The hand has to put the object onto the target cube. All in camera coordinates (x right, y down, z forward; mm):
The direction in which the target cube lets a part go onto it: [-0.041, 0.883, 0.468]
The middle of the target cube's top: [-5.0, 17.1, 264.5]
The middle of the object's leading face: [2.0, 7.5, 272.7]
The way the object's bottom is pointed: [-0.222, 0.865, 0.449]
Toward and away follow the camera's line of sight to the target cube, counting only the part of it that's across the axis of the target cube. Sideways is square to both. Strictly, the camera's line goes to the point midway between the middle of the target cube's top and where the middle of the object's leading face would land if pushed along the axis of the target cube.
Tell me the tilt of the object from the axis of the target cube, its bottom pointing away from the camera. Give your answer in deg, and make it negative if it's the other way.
-1
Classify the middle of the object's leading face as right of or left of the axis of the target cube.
right
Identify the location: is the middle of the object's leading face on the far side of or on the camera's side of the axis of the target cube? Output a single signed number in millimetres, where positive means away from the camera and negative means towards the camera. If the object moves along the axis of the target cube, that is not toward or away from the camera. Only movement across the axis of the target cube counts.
11.9
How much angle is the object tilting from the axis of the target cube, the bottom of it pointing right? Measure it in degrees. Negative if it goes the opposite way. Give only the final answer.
-10
